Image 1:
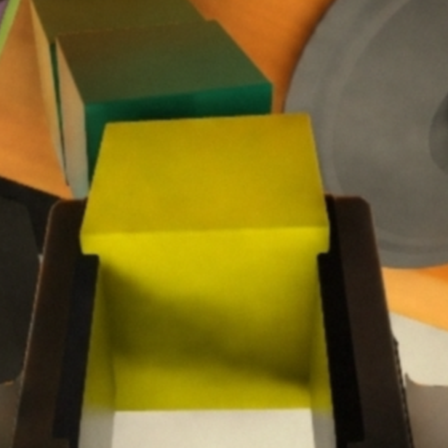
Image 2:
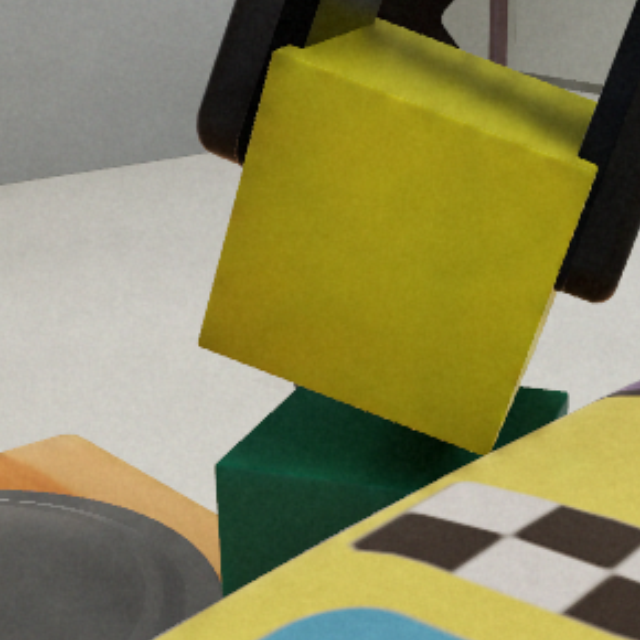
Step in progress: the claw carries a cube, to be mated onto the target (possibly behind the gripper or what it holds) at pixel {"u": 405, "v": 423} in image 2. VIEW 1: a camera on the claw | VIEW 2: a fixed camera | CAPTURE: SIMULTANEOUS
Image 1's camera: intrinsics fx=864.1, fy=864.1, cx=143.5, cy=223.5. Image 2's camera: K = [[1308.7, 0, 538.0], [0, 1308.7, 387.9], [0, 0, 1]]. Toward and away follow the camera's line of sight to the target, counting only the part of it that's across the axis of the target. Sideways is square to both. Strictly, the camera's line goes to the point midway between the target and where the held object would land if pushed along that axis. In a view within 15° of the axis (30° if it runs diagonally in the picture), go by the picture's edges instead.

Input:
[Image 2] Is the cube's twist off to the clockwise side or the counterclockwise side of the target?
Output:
counterclockwise
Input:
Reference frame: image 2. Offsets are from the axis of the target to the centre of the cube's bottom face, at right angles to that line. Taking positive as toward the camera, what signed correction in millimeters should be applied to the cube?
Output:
+1.1 mm
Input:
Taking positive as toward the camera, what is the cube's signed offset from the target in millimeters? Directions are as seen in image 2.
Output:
-1.1 mm
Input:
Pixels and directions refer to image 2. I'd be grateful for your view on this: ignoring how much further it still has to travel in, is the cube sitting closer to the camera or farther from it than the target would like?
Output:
farther
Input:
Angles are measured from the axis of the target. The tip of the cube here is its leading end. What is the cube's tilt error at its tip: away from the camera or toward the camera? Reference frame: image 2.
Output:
The tip is off by 5.2° away from the camera.
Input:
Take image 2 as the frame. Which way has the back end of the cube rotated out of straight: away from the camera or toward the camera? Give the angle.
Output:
Toward the camera, 5.2°
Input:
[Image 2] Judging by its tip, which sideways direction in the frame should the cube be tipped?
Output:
Right
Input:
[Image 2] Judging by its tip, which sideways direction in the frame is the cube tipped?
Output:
Left
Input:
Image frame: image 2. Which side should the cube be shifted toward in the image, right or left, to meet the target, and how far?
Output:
Right, 2.3 mm
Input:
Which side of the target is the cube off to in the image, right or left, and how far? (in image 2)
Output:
Left, 2.3 mm
